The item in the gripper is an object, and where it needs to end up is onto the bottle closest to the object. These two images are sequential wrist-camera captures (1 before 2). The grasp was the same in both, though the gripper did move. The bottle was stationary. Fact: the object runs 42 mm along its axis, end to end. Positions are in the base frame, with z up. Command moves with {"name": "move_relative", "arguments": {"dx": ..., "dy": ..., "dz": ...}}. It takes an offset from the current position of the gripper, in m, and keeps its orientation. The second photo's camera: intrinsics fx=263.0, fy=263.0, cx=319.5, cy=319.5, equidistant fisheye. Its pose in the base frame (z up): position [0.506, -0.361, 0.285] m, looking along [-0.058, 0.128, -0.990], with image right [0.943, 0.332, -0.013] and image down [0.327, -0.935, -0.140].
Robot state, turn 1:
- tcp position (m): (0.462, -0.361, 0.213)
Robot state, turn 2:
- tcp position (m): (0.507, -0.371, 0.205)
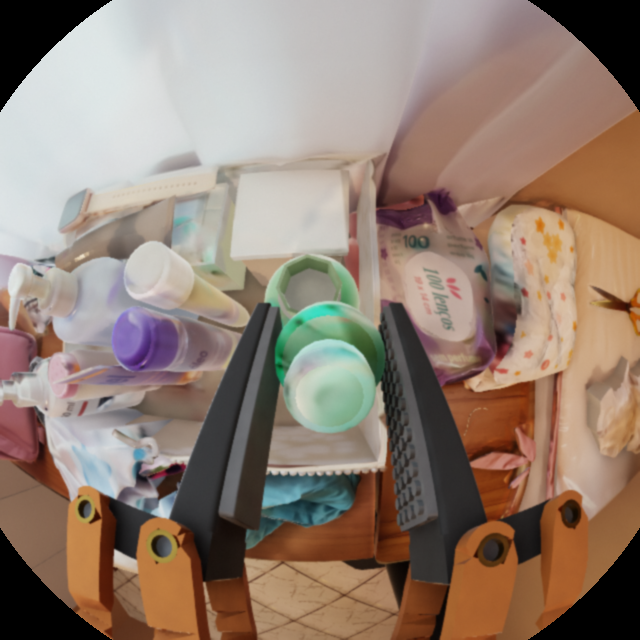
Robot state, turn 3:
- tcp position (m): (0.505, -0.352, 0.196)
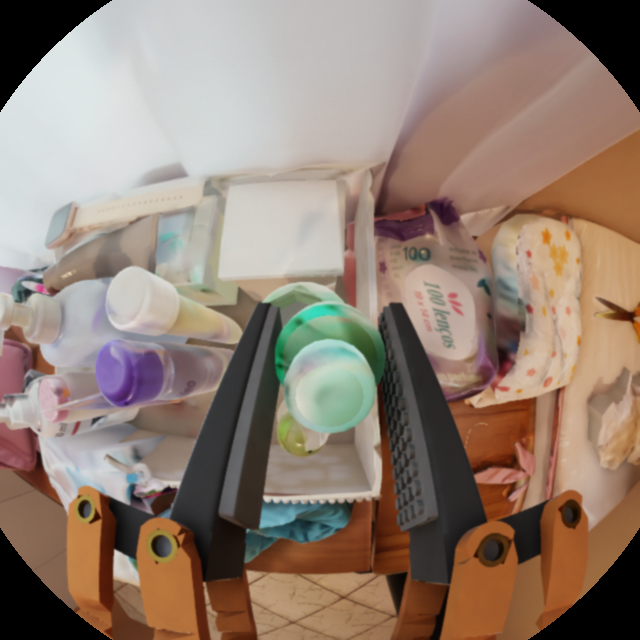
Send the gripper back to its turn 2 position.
{"name": "move_relative", "arguments": {"dx": 0.002, "dy": -0.019, "dz": 0.009}}

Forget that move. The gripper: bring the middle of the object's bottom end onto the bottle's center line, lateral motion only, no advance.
{"name": "move_relative", "arguments": {"dx": -0.015, "dy": 0.004, "dz": 0.000}}
